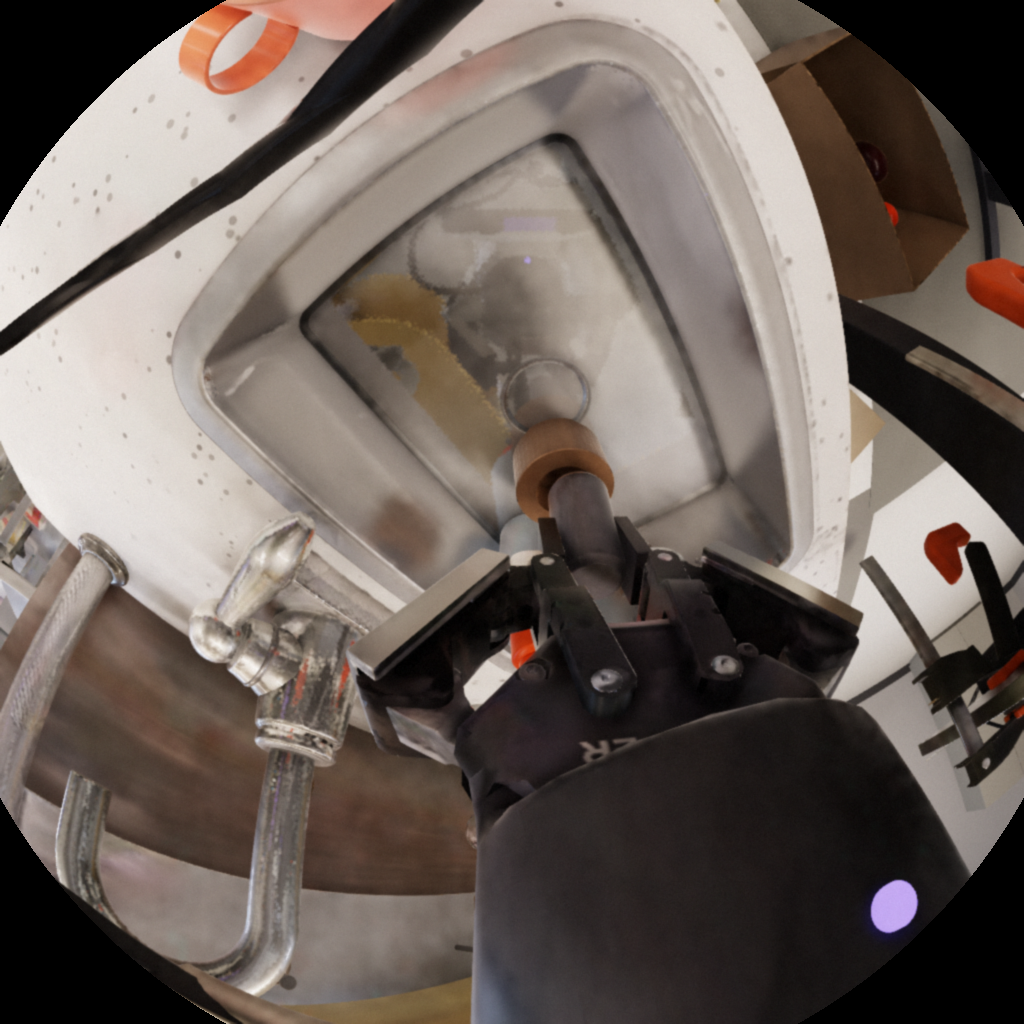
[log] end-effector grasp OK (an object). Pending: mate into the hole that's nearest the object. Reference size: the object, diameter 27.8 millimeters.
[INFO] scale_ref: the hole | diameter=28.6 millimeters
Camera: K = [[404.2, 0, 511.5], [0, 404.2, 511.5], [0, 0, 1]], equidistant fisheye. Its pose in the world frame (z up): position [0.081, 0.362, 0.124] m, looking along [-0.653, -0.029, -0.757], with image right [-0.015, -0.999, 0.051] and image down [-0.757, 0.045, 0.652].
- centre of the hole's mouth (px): [566, 491]
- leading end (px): [577, 491]
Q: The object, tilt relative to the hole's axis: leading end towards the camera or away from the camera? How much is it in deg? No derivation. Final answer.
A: 0°
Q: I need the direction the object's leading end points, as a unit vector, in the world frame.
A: [0.02, -0.06, -1.00]
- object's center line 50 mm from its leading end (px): [591, 574]
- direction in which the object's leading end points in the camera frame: [0.01, -0.67, 0.74]
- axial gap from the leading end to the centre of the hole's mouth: 2 mm
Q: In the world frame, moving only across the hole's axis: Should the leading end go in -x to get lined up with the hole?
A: yes
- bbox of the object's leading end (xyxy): [550, 470, 603, 511]
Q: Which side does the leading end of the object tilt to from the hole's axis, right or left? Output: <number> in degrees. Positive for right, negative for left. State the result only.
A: +4
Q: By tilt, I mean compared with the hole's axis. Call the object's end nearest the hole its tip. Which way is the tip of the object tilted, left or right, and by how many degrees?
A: Right, 4 degrees
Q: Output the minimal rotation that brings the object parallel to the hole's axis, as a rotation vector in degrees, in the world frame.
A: [3, 1, 0]
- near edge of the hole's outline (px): [559, 467]
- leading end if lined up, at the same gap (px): [566, 493]
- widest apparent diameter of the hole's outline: 60 px
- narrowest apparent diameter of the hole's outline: 47 px
